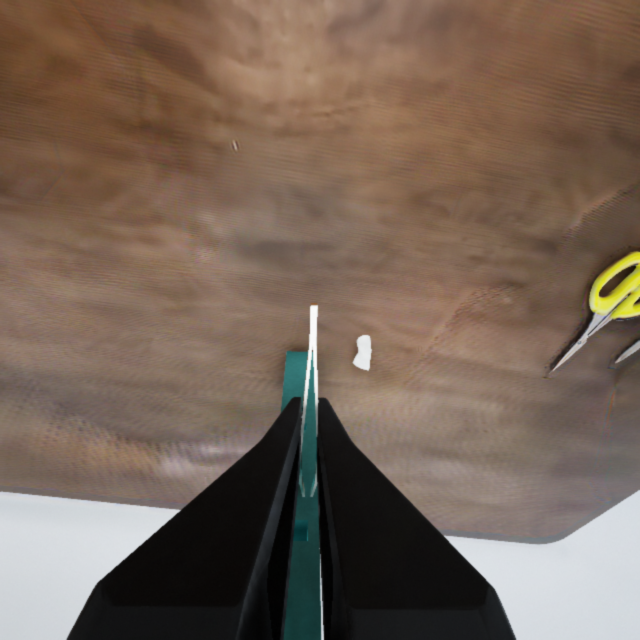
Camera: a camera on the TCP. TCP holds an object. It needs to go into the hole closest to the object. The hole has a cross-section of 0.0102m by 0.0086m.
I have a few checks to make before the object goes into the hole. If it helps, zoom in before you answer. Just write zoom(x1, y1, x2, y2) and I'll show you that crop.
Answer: zoom(220, 420, 370, 570)
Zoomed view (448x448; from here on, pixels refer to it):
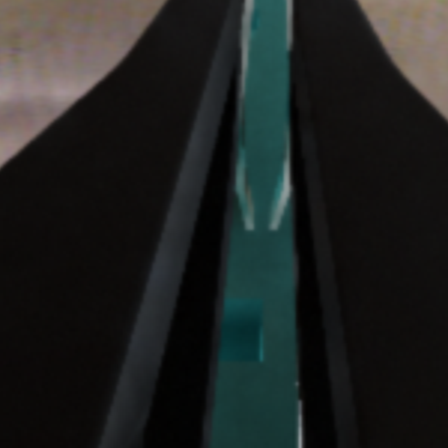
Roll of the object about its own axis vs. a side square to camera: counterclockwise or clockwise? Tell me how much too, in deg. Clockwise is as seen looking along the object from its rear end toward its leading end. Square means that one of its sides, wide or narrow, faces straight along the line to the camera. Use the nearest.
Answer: Counterclockwise, 1°
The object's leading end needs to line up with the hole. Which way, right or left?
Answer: Left
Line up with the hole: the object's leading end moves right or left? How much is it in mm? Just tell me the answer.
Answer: Left, 4.1 mm
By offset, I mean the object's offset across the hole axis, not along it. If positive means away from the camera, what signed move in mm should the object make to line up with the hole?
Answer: -1.8 mm
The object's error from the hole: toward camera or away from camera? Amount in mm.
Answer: Away from camera, 1.8 mm.
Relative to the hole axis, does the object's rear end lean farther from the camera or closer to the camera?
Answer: Farther
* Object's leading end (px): [262, 220]
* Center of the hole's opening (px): [229, 328]
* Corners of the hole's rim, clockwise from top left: [197, 297], [263, 297], [262, 361], [193, 361]
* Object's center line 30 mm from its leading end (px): [267, 51]
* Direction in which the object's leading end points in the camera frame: [-0.04, 0.91, 0.41]
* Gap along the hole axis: 29.2 mm
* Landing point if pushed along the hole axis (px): [257, 315]
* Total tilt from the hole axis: 11°
